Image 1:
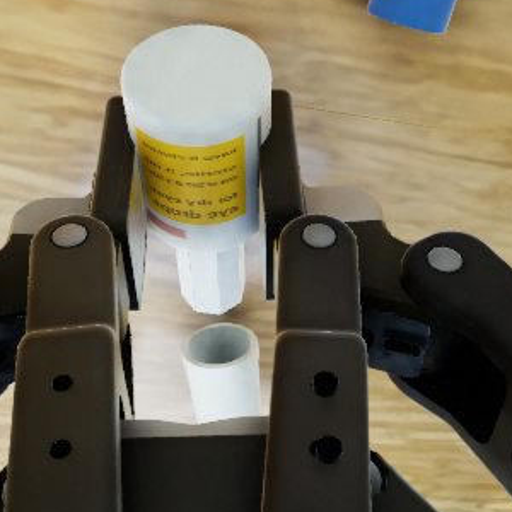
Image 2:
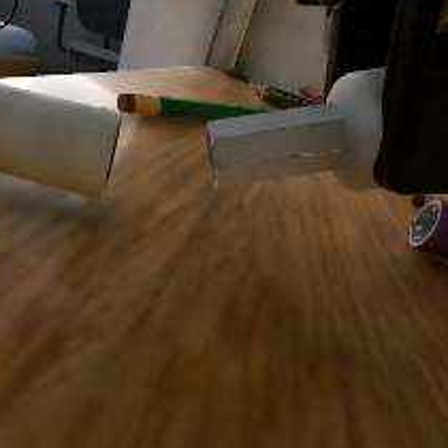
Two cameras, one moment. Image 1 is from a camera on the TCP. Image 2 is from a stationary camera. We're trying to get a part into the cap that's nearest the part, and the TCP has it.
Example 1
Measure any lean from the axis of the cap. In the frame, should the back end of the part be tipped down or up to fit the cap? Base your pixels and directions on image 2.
down
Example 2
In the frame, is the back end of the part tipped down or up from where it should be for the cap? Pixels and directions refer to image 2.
up
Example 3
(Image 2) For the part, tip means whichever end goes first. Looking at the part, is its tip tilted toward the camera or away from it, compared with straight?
away
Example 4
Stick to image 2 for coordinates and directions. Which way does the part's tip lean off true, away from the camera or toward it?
Away
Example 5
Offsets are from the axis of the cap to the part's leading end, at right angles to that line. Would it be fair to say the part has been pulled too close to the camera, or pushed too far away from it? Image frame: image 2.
pulled
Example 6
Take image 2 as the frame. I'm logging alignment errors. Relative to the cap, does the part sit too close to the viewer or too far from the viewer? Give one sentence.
It sits too close to the viewer.
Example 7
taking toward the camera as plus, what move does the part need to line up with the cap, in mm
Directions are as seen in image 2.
-1.8 mm
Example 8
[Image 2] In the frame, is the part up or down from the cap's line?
It's up from the line in the frame.
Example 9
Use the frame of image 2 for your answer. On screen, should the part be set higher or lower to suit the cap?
lower
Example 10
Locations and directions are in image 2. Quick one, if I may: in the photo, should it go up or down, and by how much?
Down, 5.7 mm
